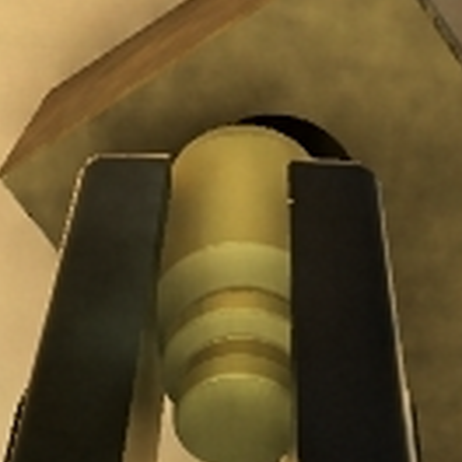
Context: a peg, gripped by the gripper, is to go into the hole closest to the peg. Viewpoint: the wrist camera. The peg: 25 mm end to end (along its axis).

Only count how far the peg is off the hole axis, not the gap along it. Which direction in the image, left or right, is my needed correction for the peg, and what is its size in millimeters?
Right, 3 mm

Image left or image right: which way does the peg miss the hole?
Image left

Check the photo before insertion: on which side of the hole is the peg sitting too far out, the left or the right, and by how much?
The left, 3 mm

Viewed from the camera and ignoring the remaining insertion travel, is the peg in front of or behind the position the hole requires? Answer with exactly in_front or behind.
in_front

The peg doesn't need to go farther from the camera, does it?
Yes, it does.

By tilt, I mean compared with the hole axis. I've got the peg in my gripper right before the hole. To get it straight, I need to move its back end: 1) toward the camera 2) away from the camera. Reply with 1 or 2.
1

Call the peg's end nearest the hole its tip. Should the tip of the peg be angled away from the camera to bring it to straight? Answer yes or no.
yes

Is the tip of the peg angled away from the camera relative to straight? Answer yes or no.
no
